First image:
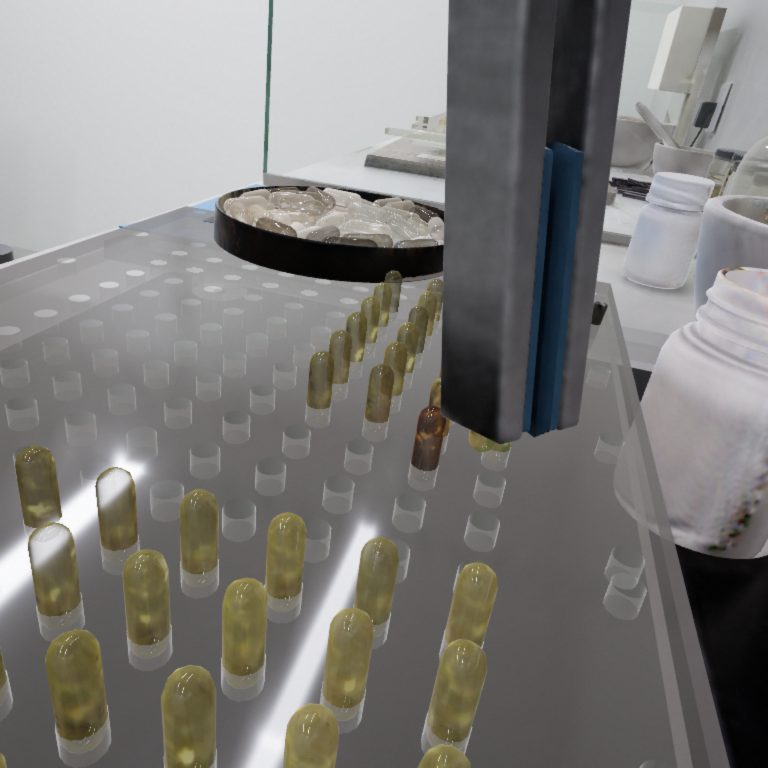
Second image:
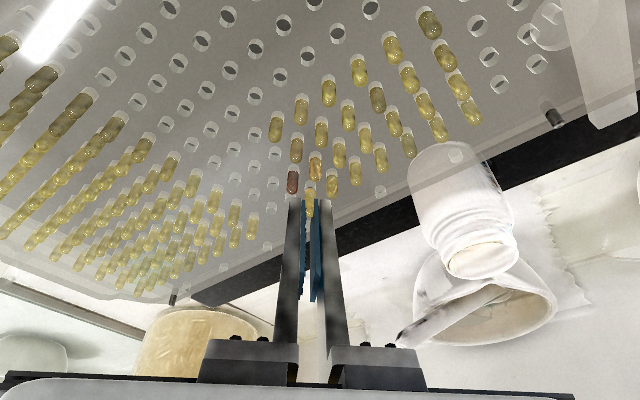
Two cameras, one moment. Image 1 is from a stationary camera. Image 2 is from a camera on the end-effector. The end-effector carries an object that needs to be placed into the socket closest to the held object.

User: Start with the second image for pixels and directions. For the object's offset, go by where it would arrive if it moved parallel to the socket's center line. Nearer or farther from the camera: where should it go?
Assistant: farther
